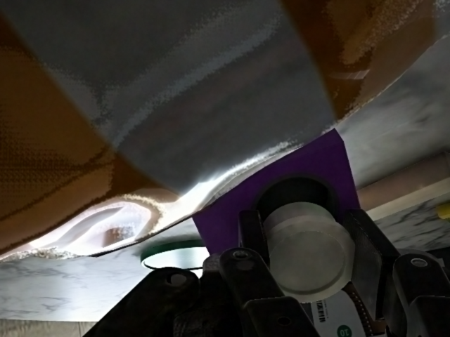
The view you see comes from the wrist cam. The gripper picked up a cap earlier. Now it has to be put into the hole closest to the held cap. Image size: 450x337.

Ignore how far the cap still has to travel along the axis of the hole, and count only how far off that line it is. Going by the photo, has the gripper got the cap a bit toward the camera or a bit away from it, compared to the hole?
A bit away from the camera, 5.2 mm.

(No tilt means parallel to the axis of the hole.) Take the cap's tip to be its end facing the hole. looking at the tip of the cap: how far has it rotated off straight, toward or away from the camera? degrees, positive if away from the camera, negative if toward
+2.1°
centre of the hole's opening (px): x=295, y=211
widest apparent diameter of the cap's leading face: 79 px
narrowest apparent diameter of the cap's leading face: 64 px
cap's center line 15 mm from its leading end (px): x=306, y=260
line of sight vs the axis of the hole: 34.9°
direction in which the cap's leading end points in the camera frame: [-0.03, -0.44, 0.90]
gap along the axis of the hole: 7.5 mm
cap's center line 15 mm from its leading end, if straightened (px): x=306, y=261
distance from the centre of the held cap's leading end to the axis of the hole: 5.4 mm
